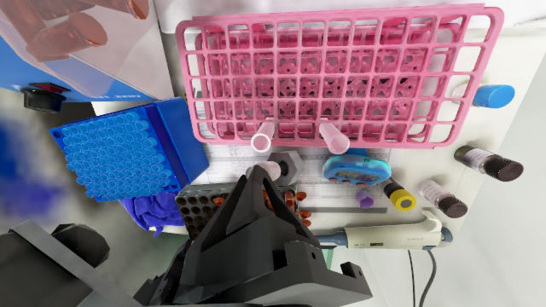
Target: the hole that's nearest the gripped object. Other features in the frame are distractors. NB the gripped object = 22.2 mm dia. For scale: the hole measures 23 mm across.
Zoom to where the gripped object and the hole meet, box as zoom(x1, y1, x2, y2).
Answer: zoom(240, 140, 340, 240)
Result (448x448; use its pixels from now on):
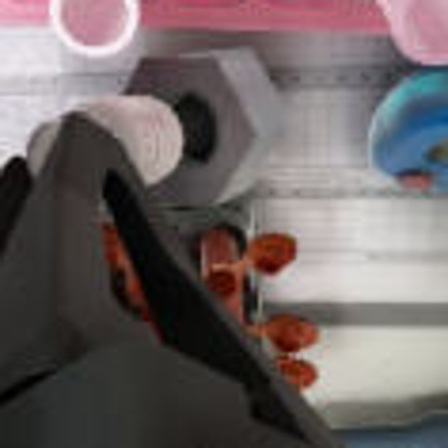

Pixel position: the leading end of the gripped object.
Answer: (146, 138)

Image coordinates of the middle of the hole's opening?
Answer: (176, 130)

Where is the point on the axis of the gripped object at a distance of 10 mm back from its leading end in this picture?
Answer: (128, 142)

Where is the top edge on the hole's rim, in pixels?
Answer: (168, 88)

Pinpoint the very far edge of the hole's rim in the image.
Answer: (138, 138)

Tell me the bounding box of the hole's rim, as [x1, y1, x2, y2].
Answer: [137, 87, 217, 173]

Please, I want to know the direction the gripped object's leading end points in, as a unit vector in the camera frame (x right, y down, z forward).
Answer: [0.45, 0.00, 0.89]

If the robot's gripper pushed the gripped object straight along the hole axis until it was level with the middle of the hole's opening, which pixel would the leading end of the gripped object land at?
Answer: (164, 134)

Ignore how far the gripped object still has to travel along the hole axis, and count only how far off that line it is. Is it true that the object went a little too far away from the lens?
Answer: Yes

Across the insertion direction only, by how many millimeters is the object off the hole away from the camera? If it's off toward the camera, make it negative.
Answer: +3.8 mm
